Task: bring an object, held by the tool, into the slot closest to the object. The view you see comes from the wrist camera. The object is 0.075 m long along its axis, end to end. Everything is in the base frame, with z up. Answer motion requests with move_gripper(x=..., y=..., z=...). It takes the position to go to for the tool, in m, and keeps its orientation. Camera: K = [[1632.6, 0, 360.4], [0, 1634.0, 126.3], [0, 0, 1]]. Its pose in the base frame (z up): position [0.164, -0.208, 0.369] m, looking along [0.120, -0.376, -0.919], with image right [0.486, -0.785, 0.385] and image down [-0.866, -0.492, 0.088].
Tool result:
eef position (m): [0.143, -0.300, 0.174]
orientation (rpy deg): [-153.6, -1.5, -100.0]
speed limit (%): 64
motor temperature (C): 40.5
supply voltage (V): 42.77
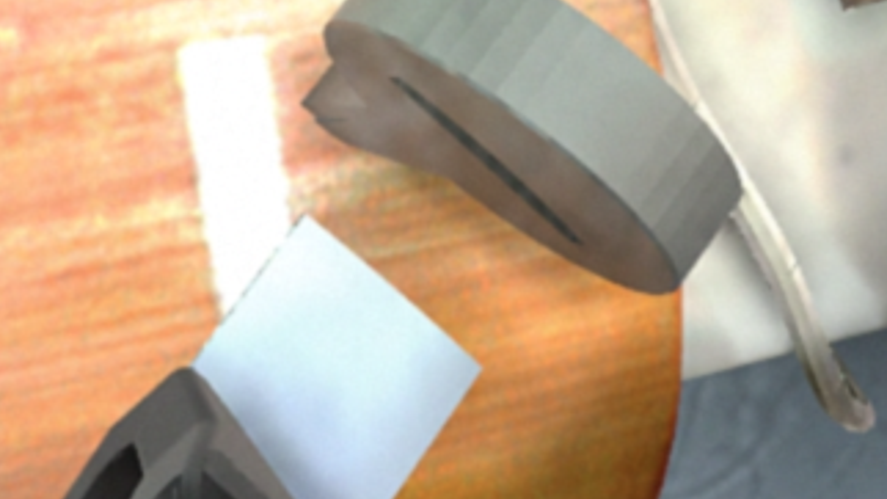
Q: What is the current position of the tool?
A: [0.143, -0.300, 0.174]
